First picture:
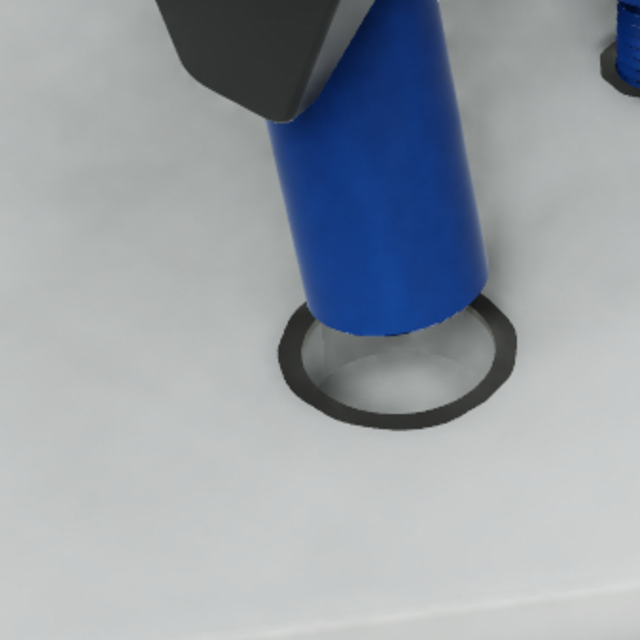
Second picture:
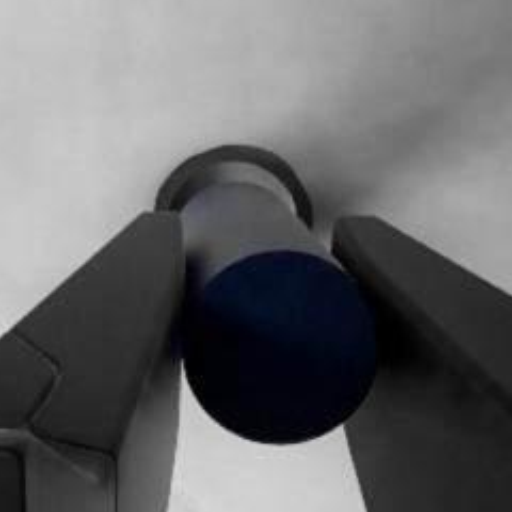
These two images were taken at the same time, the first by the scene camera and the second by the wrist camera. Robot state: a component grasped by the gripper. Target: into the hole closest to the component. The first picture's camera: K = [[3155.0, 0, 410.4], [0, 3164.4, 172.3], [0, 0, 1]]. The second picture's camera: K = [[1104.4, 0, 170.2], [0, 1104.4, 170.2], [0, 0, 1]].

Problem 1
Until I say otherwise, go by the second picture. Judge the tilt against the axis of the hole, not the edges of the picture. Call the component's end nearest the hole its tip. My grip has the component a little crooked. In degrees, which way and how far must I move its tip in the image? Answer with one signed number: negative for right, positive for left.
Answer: -3°
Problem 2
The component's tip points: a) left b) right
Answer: a
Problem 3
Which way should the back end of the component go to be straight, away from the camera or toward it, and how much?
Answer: Away from the camera, 10 degrees.
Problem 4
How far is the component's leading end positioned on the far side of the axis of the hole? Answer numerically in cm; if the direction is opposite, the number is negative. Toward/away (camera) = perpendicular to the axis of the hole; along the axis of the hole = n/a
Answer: 0.0
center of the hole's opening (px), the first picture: (398, 349)
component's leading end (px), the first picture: (398, 286)
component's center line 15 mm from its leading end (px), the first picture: (367, 139)
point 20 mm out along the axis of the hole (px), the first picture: (390, 168)
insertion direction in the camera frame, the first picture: [0.03, 0.79, 0.61]
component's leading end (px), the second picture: (235, 244)
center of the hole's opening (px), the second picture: (231, 224)
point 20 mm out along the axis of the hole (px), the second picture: (241, 282)
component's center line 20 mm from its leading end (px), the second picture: (250, 277)
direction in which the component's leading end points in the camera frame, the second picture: [-0.02, -0.11, 0.99]
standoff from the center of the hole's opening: 0.7 cm
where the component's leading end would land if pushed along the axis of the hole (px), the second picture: (232, 225)
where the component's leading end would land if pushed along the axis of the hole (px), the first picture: (400, 349)
